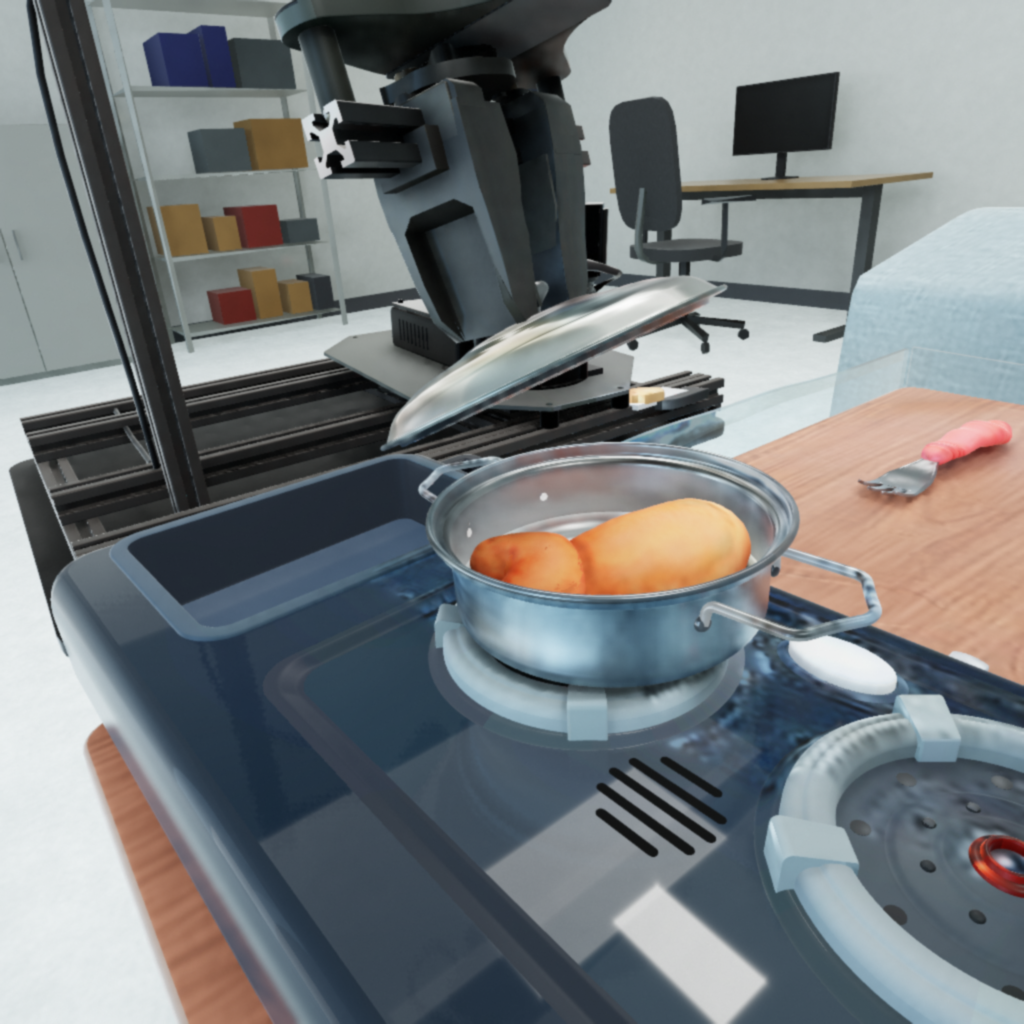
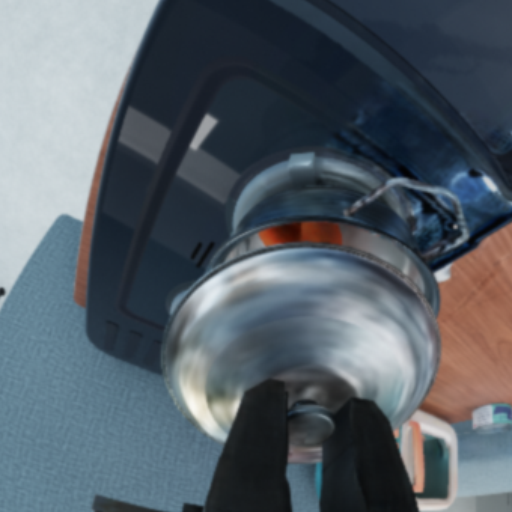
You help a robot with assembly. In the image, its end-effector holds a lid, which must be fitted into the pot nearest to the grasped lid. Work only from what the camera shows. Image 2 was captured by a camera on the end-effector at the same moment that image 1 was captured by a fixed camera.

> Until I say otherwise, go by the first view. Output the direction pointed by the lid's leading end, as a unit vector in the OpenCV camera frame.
[0.42, 0.90, 0.14]
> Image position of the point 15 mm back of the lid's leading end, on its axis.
[527, 324]
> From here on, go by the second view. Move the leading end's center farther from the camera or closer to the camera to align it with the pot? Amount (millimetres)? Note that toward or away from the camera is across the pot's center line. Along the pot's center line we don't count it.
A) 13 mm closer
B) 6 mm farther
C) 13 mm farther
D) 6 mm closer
C
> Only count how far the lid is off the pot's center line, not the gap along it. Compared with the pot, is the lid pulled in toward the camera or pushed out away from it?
Pulled in
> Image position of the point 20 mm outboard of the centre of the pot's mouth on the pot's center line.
[315, 352]
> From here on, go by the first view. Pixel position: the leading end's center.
[551, 378]
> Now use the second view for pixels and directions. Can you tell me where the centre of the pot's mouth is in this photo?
[319, 310]
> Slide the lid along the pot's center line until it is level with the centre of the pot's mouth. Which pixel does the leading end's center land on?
[314, 290]
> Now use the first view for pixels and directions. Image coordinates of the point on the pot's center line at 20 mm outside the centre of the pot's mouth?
[605, 436]
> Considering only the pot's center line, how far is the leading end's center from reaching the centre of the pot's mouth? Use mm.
37 mm
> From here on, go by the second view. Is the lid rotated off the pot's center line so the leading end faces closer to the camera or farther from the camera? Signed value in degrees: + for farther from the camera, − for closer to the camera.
+25
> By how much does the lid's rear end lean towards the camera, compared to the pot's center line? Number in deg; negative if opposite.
+25
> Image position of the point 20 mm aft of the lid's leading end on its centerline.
[307, 422]
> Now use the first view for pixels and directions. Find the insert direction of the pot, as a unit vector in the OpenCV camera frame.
[0.06, 0.91, 0.42]
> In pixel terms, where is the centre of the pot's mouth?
[606, 504]
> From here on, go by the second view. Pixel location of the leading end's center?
[303, 377]
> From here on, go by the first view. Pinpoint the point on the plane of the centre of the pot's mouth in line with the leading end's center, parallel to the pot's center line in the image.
[556, 506]
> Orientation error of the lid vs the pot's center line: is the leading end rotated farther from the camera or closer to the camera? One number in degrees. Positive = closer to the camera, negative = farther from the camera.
+14
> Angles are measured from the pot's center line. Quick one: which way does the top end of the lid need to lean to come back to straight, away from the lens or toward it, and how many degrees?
Toward the lens, 14°
